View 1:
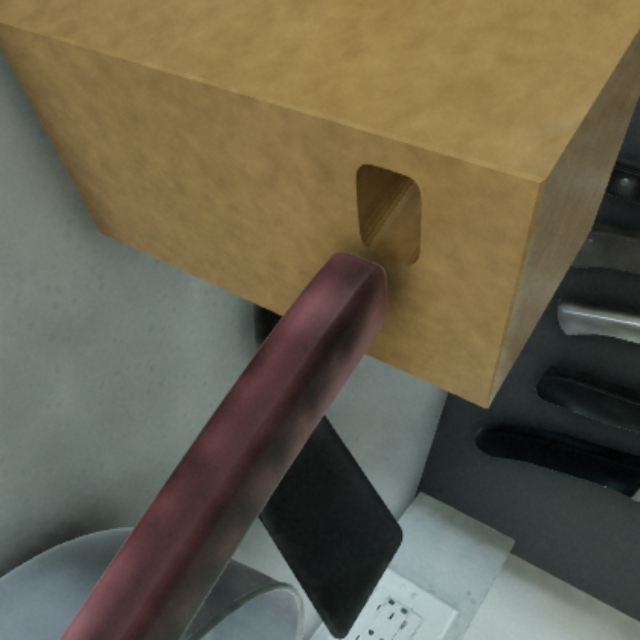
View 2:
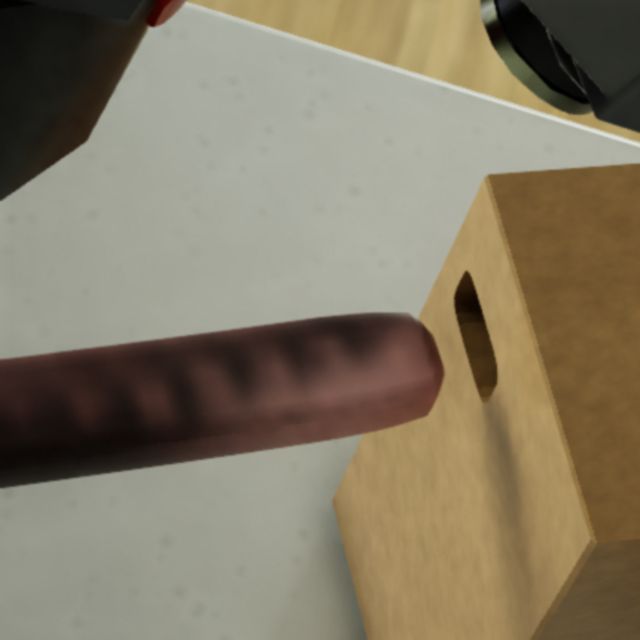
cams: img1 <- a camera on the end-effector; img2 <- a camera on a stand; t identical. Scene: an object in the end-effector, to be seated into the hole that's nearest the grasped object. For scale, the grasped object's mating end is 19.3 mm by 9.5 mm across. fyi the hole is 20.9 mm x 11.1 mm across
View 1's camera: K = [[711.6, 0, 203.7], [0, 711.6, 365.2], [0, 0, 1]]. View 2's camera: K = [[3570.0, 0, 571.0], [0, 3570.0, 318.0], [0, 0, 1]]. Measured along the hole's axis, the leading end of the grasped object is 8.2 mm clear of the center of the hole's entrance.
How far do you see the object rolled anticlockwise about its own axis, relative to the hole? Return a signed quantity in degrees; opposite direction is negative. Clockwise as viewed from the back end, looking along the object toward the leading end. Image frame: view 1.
0
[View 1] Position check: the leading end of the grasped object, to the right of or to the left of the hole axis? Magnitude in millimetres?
2.6 mm right
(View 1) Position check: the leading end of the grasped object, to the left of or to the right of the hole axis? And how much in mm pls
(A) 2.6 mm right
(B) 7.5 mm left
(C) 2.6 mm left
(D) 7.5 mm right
A
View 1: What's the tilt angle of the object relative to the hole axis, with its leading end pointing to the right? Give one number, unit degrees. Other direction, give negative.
0
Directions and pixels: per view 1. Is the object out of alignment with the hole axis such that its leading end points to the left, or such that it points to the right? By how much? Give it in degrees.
0°
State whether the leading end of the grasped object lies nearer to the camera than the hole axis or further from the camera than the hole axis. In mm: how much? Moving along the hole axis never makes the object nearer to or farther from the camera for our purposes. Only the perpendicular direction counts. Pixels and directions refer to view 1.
3.2 mm further
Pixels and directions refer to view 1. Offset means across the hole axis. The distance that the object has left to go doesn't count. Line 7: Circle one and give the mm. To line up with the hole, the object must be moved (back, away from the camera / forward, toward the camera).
Forward, toward the camera, 3.2 mm
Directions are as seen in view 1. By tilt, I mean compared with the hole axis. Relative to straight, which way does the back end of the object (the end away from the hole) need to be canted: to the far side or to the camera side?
Camera side
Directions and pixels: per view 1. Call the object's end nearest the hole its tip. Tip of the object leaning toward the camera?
Yes
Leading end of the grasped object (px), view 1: (369, 273)
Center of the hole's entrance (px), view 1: (388, 217)
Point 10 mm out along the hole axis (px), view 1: (356, 263)
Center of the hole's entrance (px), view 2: (475, 337)
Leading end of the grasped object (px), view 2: (434, 359)
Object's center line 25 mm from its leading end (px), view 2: (283, 386)
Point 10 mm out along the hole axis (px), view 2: (416, 342)
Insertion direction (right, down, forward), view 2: [0.93, -0.08, 0.37]
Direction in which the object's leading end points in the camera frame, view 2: [0.91, -0.16, 0.38]
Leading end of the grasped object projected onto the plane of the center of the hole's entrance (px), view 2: (483, 355)
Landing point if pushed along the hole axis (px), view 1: (395, 236)
